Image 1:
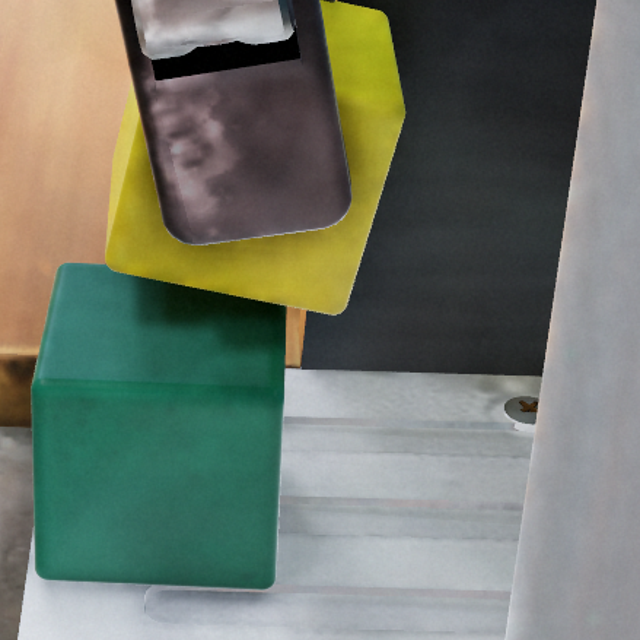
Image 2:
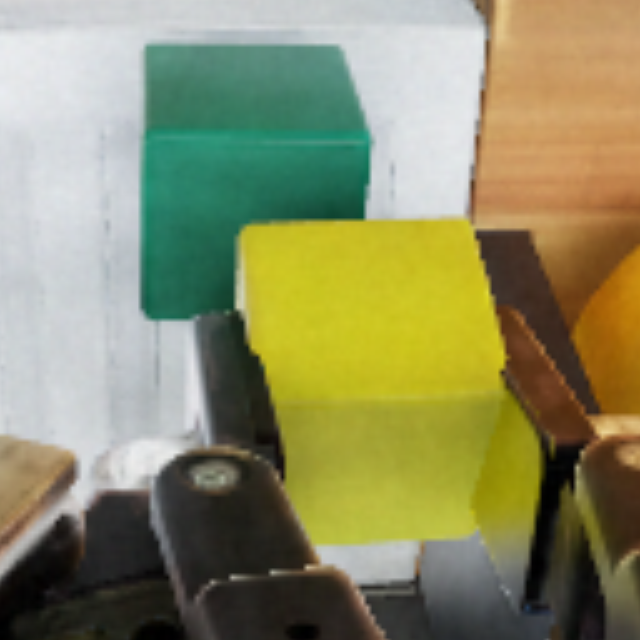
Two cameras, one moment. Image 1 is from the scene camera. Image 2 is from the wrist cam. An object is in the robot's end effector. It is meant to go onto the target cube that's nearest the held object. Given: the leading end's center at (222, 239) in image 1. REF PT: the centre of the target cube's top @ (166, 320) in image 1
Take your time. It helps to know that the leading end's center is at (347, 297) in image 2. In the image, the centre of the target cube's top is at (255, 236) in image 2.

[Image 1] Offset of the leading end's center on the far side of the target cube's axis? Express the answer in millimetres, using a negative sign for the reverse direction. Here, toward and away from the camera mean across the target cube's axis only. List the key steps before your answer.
Image 1: leading end at (222, 239), target cube at (166, 320)
Image 2: leading end at (347, 297), target cube at (255, 236)
Let g be the gap along the axis, d the offset away from image 1's camera, and s the offset to the right in image 1
s ≈ 6.5 mm
In image 1 it looks 10.4 mm out along the axis: 0.85 g + 0.52 d - 0.01 s = 10.4
In image 2 it looks 10.9 mm across the axis (right is positive): 0.99 d - 0.14 s = 10.9
Solving: g = 5.0 mm, d = 11.9 mm
=> 11.9

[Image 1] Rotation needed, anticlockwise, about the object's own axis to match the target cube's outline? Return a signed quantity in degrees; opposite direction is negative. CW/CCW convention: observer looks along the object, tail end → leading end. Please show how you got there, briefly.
Across its leading end, its midline runs from (105, 215) to (338, 262)
Matched to the target cube, that would run from (106, 213) to (338, 265)
So it's rolled about 2° anticlockwise
=> -2

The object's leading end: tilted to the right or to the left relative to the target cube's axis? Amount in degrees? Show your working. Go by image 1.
Leading end at (222, 239)
10 mm back along its center line: (241, 169)
If it were straight, that would be at (226, 168)
The difference has a component of 14.7 px to the right
At about 8.12 px/mm, that's 14.7 / 8.12 = 1.8 mm
Its tail end leans asin(1.8 / 10) = 10° that way, so its leading end points to the left
=> left, 10°

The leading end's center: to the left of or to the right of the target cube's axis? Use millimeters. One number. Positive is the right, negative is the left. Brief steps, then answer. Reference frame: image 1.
Leading end at (222, 239), target cube at (166, 320)
Gap along the axis ≈ 5.0 mm
Pushed straight on, it lands at (221, 273)
Its miss has a component of 52.6 px to the right
Scale that way ≈ 8.07 px/mm
Offset = 52.6 / 8.07 = 6.5 mm
=> 6.5
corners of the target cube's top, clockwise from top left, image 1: (58, 253), (288, 267), (284, 395), (31, 380)
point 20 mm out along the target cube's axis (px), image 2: (267, 329)
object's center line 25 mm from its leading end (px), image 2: (371, 450)
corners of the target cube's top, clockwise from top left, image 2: (143, 136), (378, 139), (355, 326), (140, 325)
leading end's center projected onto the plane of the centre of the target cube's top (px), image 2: (342, 276)
